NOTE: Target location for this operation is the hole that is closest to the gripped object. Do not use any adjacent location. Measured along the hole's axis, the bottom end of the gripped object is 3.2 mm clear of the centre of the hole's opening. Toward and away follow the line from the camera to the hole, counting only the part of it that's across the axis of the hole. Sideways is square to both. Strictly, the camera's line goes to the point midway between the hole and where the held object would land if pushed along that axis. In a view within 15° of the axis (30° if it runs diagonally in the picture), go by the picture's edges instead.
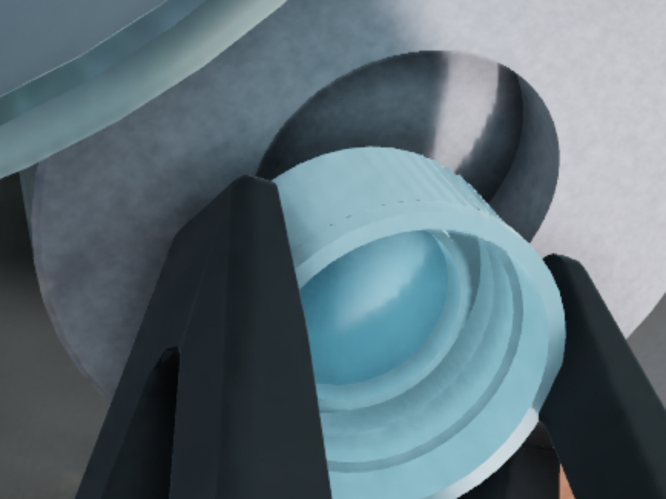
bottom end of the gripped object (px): [346, 283]
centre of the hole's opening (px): [408, 194]
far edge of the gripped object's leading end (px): [406, 389]
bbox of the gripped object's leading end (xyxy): [197, 142, 487, 416]
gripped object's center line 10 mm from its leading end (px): [381, 337]
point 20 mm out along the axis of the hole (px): [481, 320]
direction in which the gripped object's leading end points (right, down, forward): [-0.34, -0.32, 0.88]
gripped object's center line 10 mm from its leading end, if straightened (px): [377, 348]
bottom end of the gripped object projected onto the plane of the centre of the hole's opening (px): [337, 264]
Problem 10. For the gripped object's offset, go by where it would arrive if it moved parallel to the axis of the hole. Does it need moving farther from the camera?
No.
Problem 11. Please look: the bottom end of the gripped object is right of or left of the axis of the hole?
left
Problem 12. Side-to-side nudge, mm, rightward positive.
9.4 mm
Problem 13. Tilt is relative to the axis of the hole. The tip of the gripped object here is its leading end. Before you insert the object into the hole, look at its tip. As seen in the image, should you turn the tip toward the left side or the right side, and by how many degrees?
The right side, 4.8 degrees
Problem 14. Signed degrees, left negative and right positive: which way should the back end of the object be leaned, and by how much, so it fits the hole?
-4.8°
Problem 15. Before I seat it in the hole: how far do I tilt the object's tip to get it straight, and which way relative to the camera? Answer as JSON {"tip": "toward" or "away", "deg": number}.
{"tip": "toward", "deg": 5.5}
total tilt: 7.3°
